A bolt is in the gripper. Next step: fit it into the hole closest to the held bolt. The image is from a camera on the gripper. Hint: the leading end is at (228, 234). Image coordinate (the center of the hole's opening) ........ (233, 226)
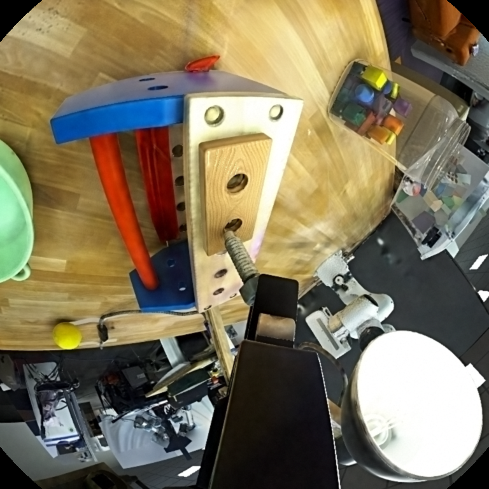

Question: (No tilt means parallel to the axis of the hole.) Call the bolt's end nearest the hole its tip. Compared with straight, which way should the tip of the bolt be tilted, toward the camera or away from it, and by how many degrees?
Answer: Toward the camera, 6°
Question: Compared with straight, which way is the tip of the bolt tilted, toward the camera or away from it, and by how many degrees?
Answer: Away from the camera, 6°
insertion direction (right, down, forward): [-0.51, -0.72, 0.48]
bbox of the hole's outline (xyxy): [224, 218, 241, 233]
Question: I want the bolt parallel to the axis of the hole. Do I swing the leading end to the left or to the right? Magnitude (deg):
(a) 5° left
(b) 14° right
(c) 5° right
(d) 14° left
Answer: a
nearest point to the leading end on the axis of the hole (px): (235, 229)
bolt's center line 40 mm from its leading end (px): (253, 282)
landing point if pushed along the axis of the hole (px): (226, 231)
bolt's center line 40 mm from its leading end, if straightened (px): (260, 280)
